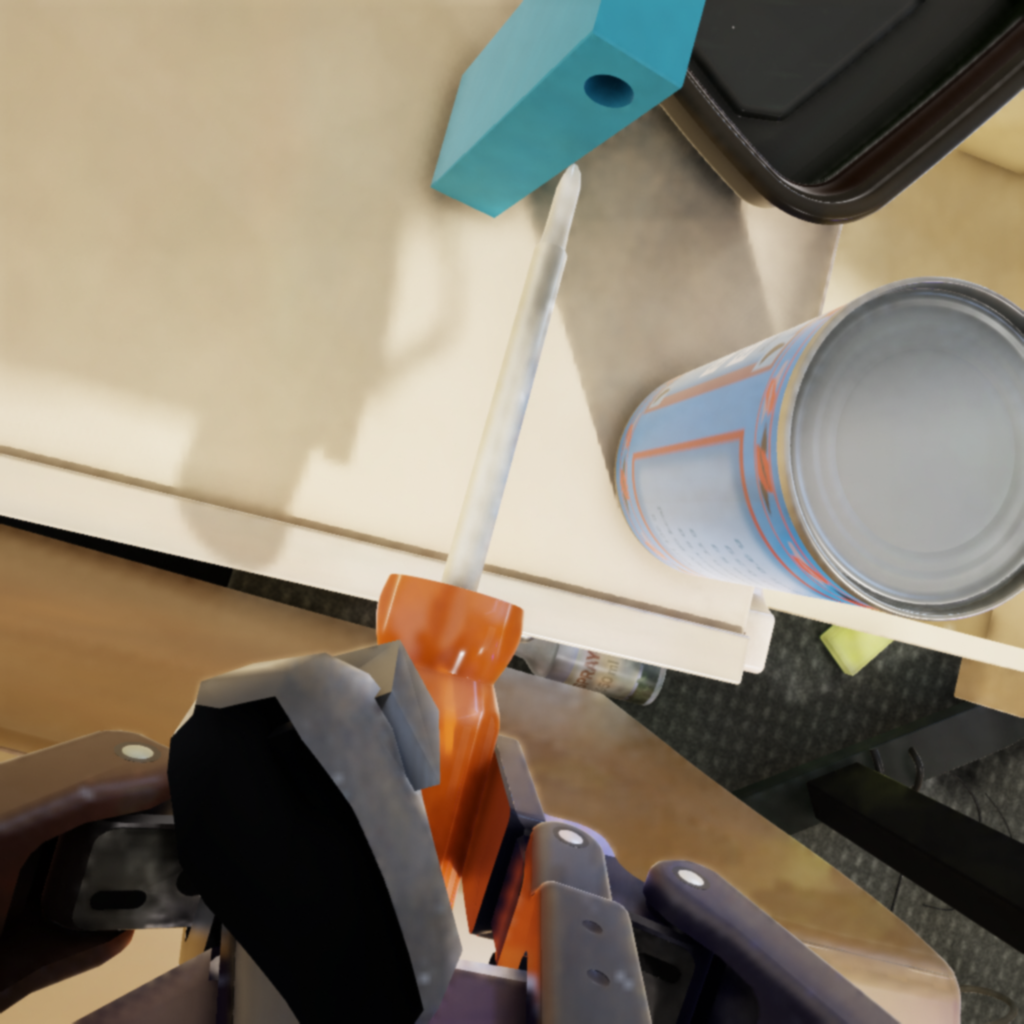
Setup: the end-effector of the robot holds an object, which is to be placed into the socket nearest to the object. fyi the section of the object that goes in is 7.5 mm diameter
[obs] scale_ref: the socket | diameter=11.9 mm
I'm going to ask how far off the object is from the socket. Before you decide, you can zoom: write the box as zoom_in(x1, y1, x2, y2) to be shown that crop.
zoom_in(450, 0, 760, 310)
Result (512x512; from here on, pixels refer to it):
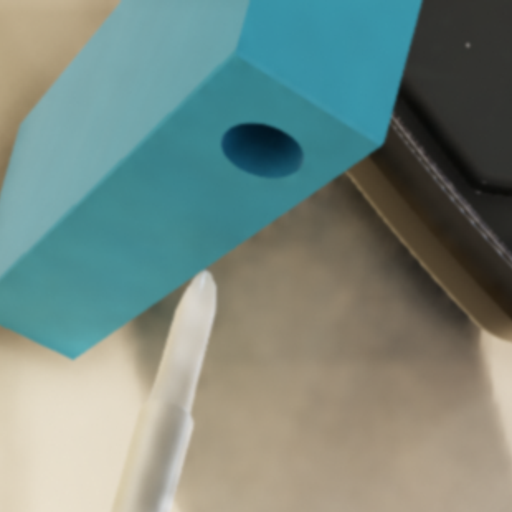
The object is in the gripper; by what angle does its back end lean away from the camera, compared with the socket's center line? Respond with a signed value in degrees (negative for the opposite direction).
-8
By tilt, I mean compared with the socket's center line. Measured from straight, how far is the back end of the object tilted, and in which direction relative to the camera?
8°, toward the camera
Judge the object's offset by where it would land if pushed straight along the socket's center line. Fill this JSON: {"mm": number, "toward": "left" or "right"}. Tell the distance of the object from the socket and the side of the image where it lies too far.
{"mm": 3.0, "toward": "left"}
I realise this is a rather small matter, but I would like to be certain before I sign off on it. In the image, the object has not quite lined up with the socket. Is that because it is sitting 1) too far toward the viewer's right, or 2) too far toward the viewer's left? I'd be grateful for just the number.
2
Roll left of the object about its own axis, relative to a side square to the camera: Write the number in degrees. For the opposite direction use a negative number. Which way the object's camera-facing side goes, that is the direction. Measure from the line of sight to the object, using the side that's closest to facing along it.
-11
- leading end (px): (206, 272)
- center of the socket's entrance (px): (262, 151)
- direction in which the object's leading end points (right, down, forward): [0.25, -0.95, 0.20]
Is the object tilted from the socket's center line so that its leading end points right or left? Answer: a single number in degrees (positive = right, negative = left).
0
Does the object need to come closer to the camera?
No.
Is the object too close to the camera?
Yes.
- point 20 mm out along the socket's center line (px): (225, 285)
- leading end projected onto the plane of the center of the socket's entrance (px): (244, 131)
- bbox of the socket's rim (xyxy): [221, 123, 303, 178]
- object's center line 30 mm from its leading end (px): (152, 468)
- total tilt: 8°
